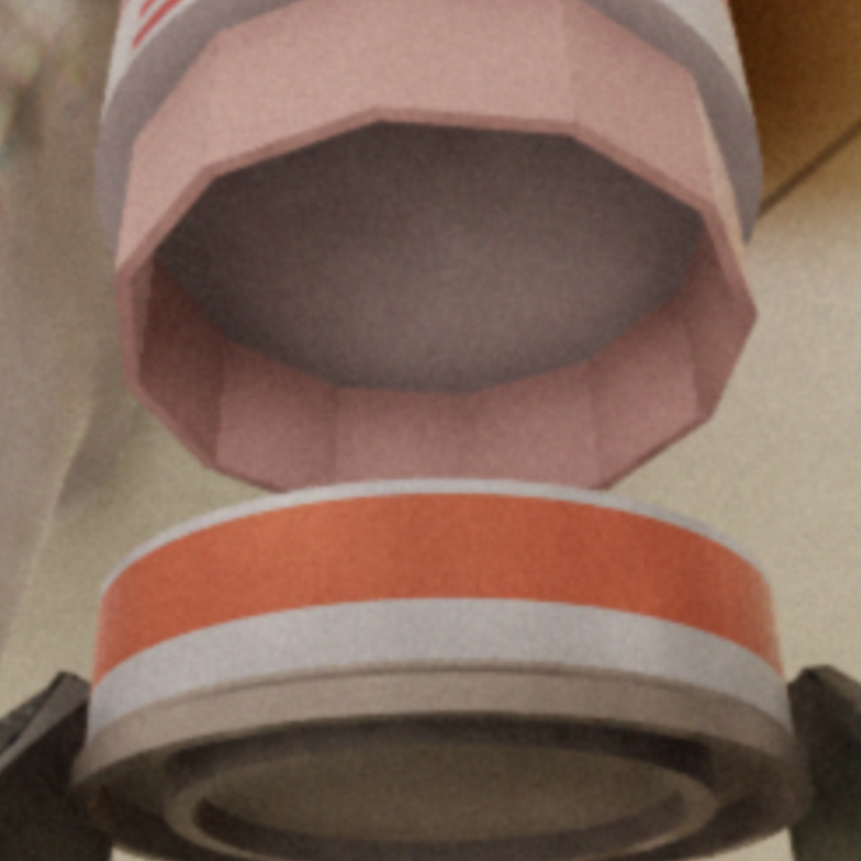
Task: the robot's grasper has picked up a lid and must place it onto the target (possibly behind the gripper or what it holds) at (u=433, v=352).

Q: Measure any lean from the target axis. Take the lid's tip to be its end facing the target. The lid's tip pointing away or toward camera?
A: toward
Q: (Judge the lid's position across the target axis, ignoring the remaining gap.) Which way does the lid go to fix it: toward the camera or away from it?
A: Toward the camera, 24 mm.
